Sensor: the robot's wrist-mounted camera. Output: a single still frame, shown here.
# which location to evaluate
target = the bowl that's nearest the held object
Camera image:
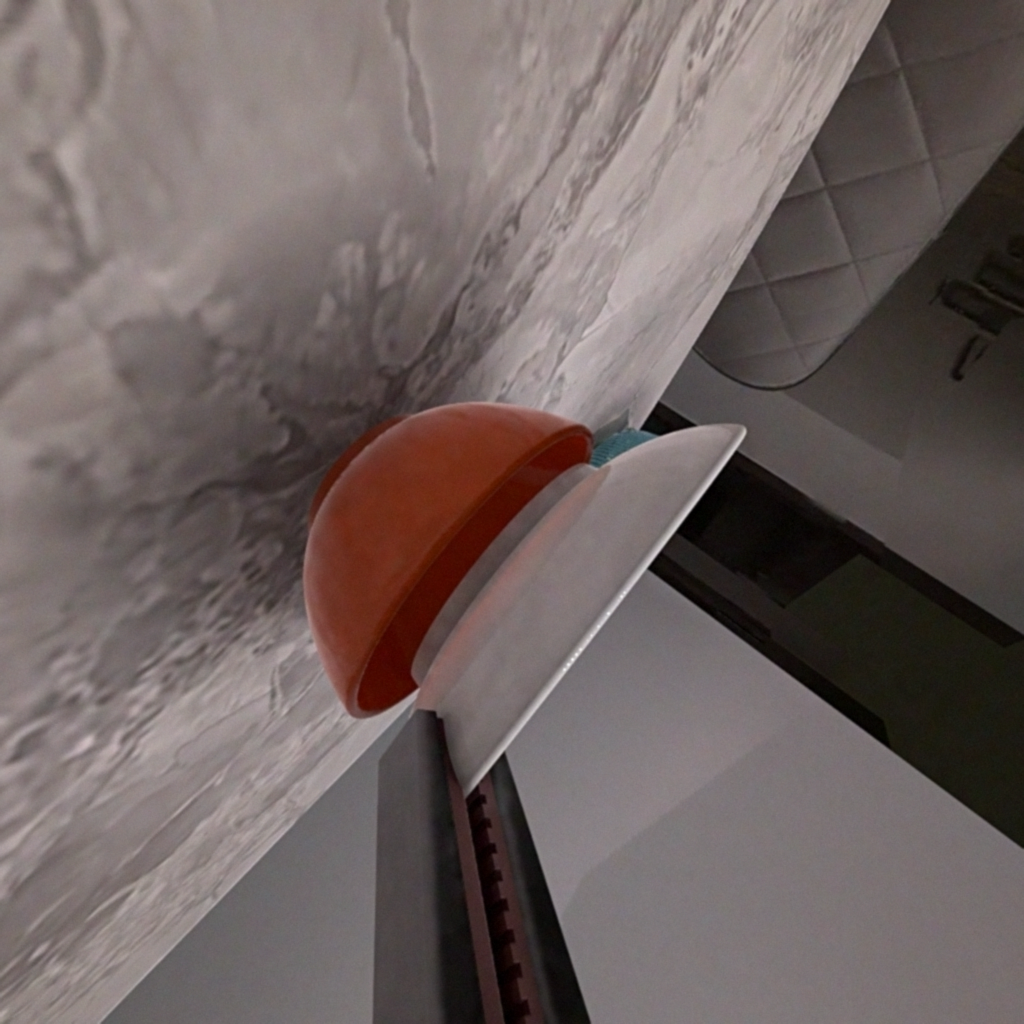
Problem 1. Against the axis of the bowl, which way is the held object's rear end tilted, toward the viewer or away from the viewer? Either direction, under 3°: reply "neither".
neither
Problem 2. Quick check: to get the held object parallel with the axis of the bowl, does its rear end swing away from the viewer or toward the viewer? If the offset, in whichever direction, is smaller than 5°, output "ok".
ok
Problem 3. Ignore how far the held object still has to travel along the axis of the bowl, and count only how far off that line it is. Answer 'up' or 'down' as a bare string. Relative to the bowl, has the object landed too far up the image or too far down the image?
up
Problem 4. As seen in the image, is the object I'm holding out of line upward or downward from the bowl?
upward
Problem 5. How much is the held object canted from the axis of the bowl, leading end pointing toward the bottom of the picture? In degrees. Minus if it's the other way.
0
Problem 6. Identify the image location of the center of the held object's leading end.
[506, 572]
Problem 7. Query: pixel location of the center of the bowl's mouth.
[488, 576]
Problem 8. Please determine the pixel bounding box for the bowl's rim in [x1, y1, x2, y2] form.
[359, 436, 589, 712]
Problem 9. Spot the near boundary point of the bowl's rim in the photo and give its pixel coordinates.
[446, 546]
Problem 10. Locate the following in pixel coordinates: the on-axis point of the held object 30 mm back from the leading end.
[579, 631]
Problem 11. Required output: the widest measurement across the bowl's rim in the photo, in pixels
352 px
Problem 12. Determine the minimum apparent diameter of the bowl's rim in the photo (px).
77 px
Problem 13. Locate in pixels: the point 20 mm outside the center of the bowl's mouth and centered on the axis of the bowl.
[535, 615]
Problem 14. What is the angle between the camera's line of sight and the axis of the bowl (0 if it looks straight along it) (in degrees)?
78°
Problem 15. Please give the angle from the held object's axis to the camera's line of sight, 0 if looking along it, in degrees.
80°
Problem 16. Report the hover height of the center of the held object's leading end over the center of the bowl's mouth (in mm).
4 mm
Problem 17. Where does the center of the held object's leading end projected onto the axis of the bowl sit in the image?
[497, 583]
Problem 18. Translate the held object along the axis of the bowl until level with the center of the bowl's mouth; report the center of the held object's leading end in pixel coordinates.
[497, 564]
